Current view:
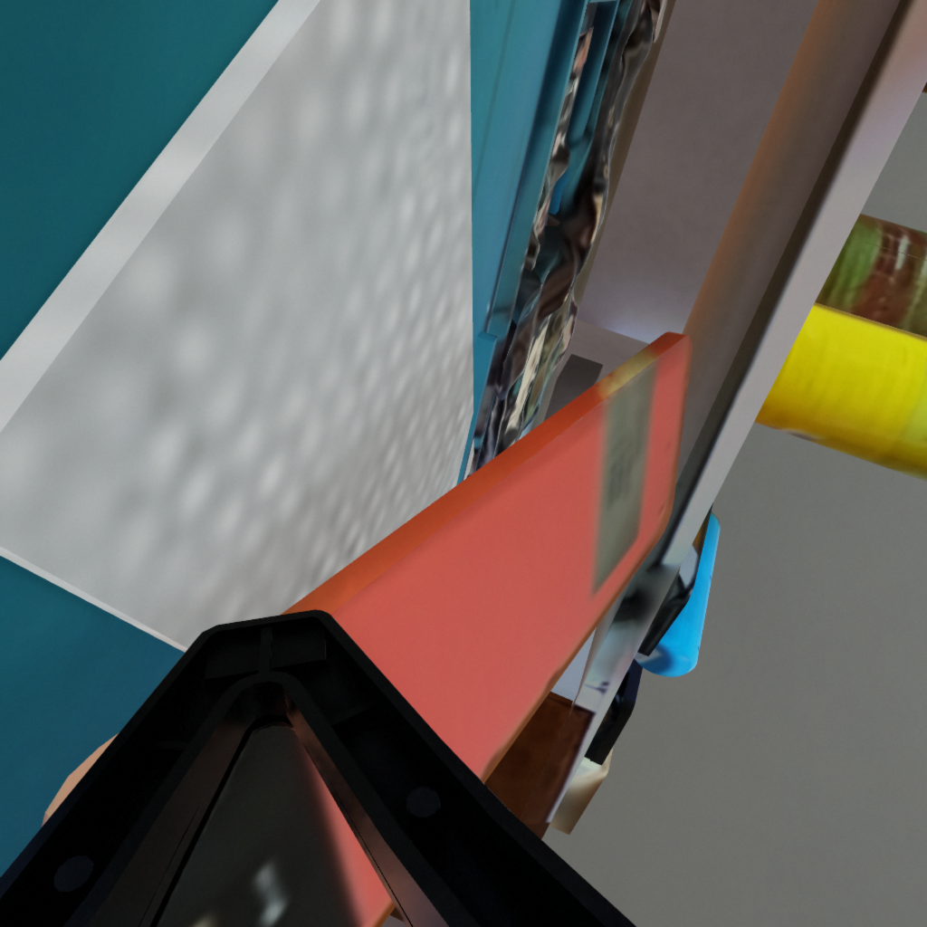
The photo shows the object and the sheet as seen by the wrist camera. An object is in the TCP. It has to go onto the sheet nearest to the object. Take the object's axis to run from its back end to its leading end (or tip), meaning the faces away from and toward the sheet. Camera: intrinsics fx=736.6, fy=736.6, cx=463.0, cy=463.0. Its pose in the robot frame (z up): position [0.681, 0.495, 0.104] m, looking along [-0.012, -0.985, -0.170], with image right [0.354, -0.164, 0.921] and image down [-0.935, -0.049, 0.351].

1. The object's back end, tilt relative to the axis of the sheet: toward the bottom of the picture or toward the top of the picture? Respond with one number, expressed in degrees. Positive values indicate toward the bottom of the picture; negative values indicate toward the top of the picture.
0
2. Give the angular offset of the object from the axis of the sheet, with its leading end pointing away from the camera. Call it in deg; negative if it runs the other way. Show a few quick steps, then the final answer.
If it were straight, the object would be seen about 87° from end-on
It's seen about 67° from end-on
Its back end leans 87 - 67 = 20° nearer to the camera, so its leading end points further from the camera
Answer: 20
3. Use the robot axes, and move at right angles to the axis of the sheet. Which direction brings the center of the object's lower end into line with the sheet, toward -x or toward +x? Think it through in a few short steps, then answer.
Move toward the bottom of the picture ≈ -12.4 mm, along [-0.99, 0.10, 0.00]
Move further from the camera ≈ 0.6 mm, along [-0.10, -0.99, 0.00]
x: -12.4 × -0.99 + 0.6 × -0.1 = 12.2 mm
Answer: +x
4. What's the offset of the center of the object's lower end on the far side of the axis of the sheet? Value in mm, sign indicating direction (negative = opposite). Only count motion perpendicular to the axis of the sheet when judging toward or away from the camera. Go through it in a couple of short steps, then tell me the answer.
Leading end at (506, 587), sheet at (384, 470)
Gap along the axis ≈ 31.0 mm
Pushed straight on, it lands at (359, 527)
Its miss has a component of 0.8 px nearer to the camera
Scale that way ≈ 1.35 px/mm
Offset = 0.8 / 1.35 = 0.6 mm
Answer: -0.6
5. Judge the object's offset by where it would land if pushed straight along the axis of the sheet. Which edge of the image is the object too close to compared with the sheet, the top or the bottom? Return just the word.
bottom
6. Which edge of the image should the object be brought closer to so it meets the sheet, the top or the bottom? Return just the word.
top
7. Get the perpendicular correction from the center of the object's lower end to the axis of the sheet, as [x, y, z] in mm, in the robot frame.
[12.2, -1.9, 0.0]
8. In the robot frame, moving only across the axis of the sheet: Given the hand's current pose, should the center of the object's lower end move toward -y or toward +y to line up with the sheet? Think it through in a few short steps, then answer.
Move toward the bottom of the picture ≈ -12.4 mm, along [-0.99, 0.10, 0.00]
Move further from the camera ≈ 0.6 mm, along [-0.10, -0.99, 0.00]
y: -12.4 × 0.1 + 0.6 × -0.99 = -1.8 mm
Answer: -y
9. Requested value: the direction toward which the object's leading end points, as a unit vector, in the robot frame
[-0.04, -0.34, -0.94]
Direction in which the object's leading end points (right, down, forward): [-0.82, -0.28, 0.49]
